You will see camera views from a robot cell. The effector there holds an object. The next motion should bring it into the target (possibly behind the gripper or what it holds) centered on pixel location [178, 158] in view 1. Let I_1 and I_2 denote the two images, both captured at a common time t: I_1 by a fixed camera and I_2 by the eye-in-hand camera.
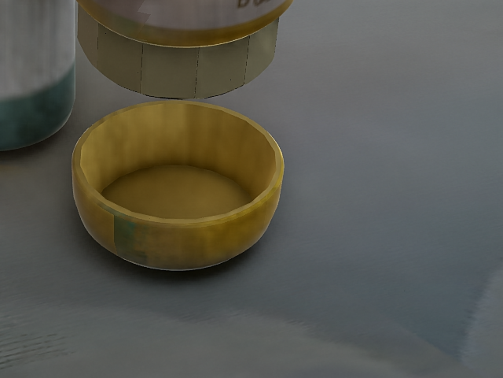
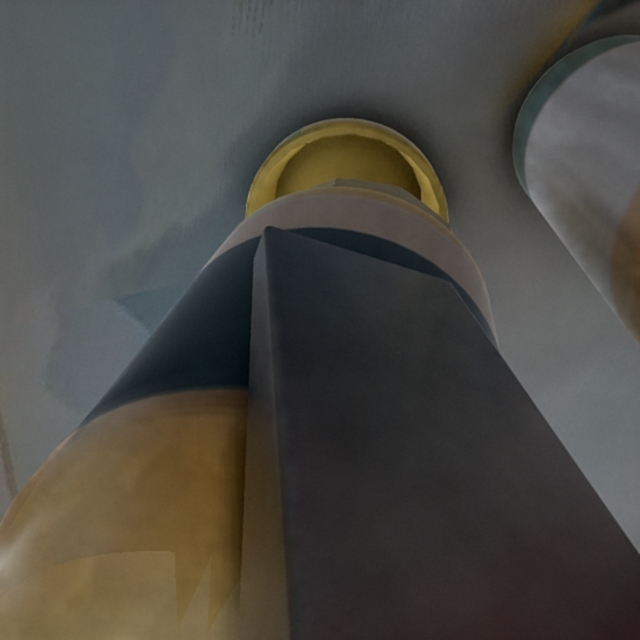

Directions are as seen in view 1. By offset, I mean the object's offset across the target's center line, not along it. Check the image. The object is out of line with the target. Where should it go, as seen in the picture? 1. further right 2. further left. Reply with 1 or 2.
1
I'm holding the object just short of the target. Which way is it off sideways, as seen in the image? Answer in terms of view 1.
Left.
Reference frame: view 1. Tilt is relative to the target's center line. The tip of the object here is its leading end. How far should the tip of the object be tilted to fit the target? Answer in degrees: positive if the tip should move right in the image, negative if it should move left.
+2°
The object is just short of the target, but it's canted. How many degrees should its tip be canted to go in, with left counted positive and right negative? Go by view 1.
-2°
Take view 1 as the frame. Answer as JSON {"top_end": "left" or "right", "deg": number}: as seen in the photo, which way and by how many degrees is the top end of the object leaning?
{"top_end": "right", "deg": 2}
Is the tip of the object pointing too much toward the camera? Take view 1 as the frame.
No
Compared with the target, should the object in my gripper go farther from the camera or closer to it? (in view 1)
It should go closer to the camera.
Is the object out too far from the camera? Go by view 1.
Yes
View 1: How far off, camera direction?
3.2 mm too far from the camera.
